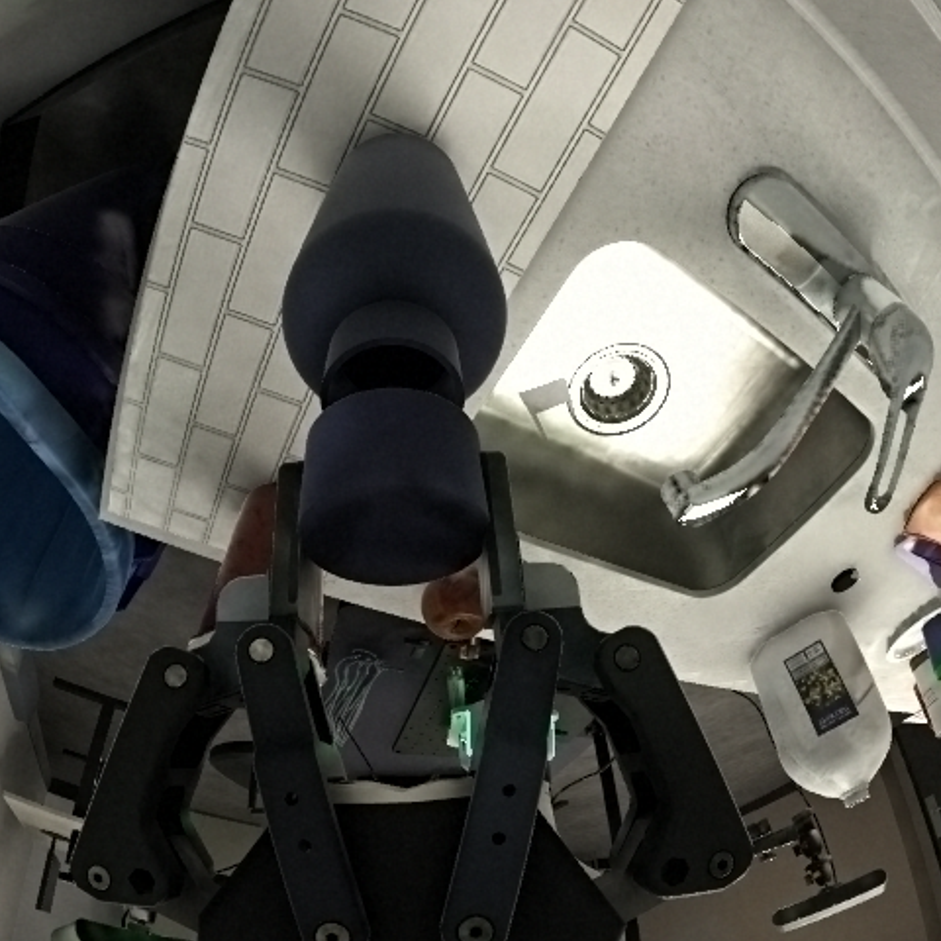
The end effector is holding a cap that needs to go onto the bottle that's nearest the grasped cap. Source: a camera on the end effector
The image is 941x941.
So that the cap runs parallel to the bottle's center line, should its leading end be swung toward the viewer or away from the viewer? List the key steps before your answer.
Leading end at (392, 448)
20 mm back along its center line: (393, 516)
If it were straight, that would be at (391, 505)
The difference has a component of 11.6 px away from the viewer
At about 3.19 px/mm, that's 11.6 / 3.19 = 3.6 mm
Its back end leans asin(3.6 / 20) = 10° that way, so its leading end points toward the viewer
So: away

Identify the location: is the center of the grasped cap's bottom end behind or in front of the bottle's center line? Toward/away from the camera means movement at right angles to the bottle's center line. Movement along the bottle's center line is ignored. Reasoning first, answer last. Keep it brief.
Leading end at (392, 448), bottle at (392, 401)
Gap along the axis ≈ 10.1 mm
Pushed straight on, it lands at (393, 423)
Its miss has a component of 22.2 px away from the viewer
Scale that way ≈ 3.2 px/mm
Offset = 22.2 / 3.2 = 6.9 mm
So: behind

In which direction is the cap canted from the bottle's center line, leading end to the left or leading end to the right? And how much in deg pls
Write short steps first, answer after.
Leading end at (392, 448)
20 mm back along its center line: (393, 516)
If it were straight, that would be at (391, 505)
The difference has a component of 2.4 px to the right
At about 4.52 px/mm, that's 2.4 / 4.52 = 0.5 mm
Its back end leans asin(0.5 / 20) = 1° that way, so its leading end points to the left
So: left, 1°

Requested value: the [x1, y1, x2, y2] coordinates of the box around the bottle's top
[319, 337, 464, 457]

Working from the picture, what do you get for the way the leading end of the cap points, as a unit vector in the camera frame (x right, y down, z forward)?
[-0.02, -0.77, 0.64]
